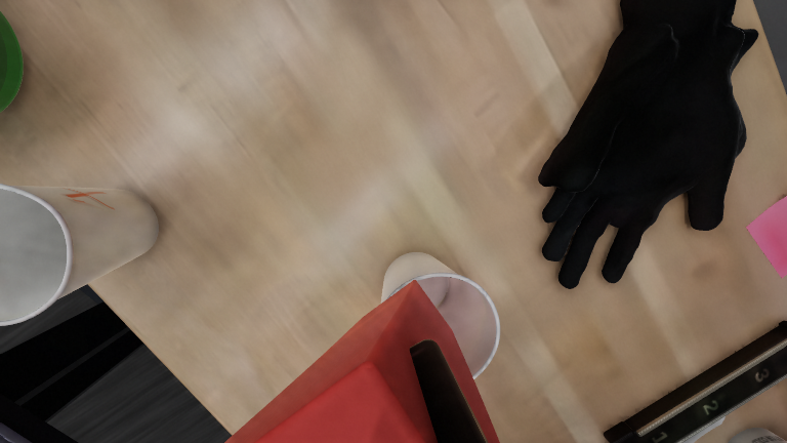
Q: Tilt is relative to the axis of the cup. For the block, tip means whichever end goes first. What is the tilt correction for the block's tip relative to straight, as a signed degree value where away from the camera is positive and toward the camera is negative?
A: -19.5°

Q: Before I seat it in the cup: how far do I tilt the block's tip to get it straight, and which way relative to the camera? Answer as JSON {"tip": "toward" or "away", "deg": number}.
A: {"tip": "toward", "deg": 19.5}

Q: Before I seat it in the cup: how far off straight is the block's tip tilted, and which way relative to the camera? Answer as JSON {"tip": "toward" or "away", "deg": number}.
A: {"tip": "away", "deg": 19.5}

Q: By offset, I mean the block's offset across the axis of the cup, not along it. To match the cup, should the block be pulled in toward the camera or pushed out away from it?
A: Pushed out

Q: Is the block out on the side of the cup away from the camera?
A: No

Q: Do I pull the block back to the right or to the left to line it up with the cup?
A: right

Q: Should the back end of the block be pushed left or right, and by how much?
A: Right, 4.5°

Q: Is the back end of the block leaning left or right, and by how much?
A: Left, 4.5°

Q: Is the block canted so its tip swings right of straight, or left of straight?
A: Right
